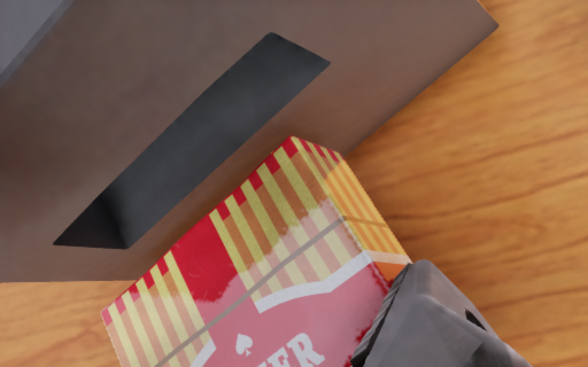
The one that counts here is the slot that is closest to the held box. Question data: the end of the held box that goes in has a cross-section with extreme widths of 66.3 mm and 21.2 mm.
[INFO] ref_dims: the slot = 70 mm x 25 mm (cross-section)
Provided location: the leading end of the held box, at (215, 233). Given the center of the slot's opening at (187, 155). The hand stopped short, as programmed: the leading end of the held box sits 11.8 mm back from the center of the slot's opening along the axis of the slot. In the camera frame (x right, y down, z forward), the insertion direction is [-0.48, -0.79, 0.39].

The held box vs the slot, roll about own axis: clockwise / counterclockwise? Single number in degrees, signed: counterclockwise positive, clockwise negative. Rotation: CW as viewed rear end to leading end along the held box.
0
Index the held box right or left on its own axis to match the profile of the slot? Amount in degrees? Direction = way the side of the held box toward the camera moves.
0°
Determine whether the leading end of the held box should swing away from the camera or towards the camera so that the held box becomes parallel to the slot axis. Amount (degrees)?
3° towards
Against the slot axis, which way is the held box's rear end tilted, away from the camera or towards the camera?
towards
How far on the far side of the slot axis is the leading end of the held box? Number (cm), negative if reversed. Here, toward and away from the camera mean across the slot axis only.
1.77
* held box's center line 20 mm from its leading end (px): (253, 305)
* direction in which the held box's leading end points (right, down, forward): [-0.47, -0.77, 0.44]
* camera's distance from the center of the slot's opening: 15.4 cm
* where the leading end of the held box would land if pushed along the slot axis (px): (194, 193)
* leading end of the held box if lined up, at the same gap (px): (210, 199)
